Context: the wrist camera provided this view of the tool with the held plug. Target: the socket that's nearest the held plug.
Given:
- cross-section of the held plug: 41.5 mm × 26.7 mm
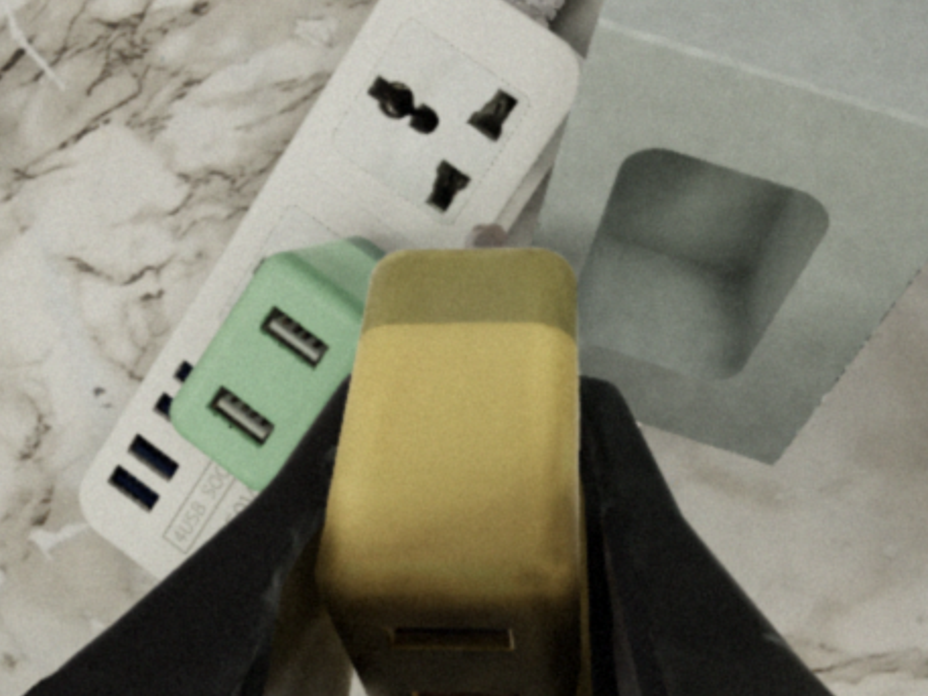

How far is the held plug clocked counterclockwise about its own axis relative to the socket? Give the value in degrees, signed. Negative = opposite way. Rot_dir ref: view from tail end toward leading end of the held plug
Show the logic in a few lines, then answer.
Across its leading end, its midline runs from (474, 255) to (508, 255)
Matched to the socket, that would run from (474, 252) to (508, 258)
So it's rolled about 14° counterclockwise
=> 14
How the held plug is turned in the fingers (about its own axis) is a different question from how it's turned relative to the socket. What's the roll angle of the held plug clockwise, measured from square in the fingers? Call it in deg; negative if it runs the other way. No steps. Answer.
-6
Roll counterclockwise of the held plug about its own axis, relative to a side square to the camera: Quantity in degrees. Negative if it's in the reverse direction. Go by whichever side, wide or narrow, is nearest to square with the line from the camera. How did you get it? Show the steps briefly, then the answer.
Across its leading end, its midline runs from (474, 255) to (508, 255)
Square to the camera, that would run from (474, 254) to (508, 257)
So it's rolled about 8° counterclockwise
=> 8
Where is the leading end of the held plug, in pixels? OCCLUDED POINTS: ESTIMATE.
(491, 255)
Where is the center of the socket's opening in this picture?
(685, 276)
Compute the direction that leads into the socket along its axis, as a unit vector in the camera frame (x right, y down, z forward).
[0.24, -0.68, 0.69]
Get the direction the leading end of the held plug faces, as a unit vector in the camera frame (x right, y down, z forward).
[0.04, -0.72, 0.69]
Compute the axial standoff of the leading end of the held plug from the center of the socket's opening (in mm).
4.9
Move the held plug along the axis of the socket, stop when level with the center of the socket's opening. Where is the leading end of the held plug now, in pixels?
(499, 233)
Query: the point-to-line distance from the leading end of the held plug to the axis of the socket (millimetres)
29.4
